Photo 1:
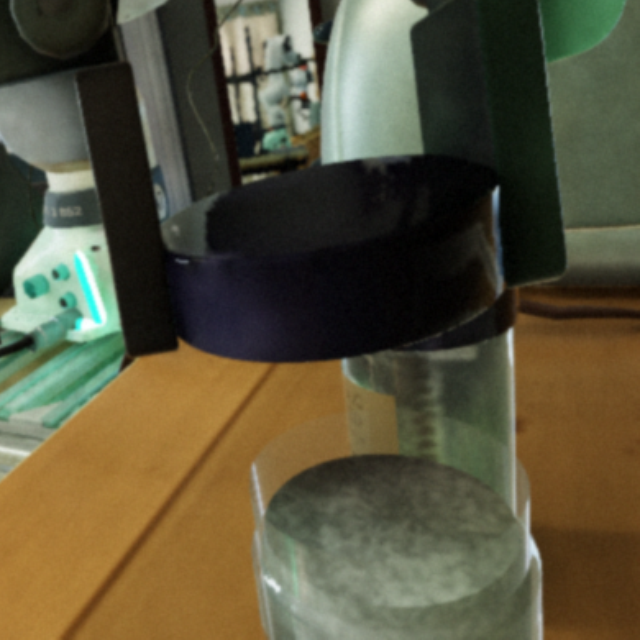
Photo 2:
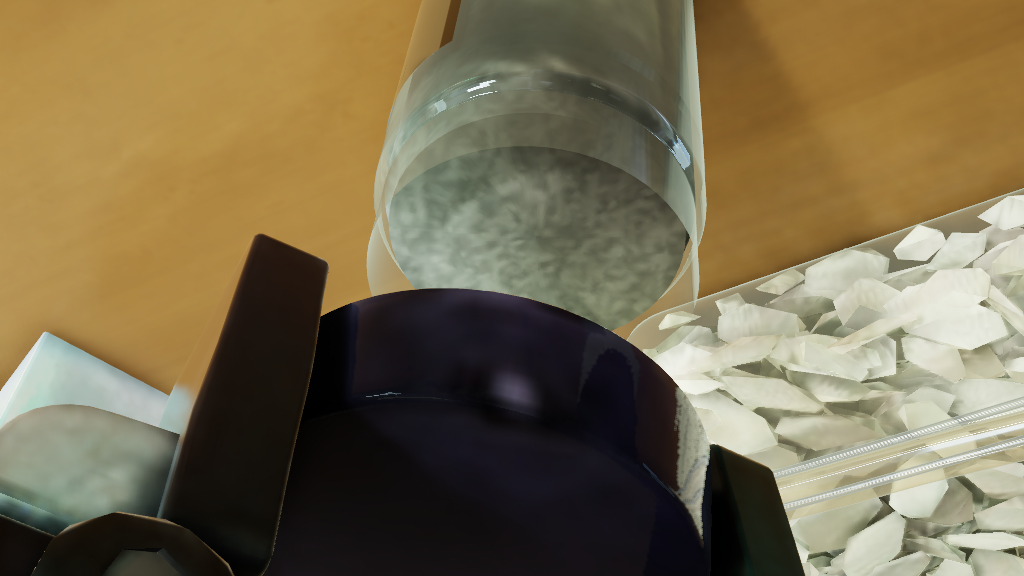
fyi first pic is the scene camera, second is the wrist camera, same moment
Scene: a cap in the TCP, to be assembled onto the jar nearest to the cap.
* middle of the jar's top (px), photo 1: [383, 518]
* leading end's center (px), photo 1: [326, 289]
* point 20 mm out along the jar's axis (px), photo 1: [373, 405]
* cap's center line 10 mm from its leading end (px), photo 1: [315, 221]
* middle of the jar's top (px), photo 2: [536, 238]
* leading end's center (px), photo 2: [479, 459]
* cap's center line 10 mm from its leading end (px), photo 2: [462, 543]
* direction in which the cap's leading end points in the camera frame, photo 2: [0.13, -0.66, 0.74]
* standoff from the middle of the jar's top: 38.5 mm
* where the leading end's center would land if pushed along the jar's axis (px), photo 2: [510, 212]
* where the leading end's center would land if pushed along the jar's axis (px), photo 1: [350, 517]
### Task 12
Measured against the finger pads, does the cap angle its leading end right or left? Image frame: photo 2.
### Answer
right
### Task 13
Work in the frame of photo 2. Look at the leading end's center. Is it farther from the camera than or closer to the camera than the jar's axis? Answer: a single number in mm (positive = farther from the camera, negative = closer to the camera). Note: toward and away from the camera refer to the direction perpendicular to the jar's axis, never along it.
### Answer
-3.5
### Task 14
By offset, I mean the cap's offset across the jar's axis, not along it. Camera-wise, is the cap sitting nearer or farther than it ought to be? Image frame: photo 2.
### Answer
nearer
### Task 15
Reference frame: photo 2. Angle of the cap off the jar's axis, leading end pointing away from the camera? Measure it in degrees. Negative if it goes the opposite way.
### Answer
0
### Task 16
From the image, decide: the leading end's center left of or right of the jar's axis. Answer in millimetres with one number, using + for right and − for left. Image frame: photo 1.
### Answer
-4.8
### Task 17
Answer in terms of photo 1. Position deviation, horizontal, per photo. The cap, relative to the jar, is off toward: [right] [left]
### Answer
Left
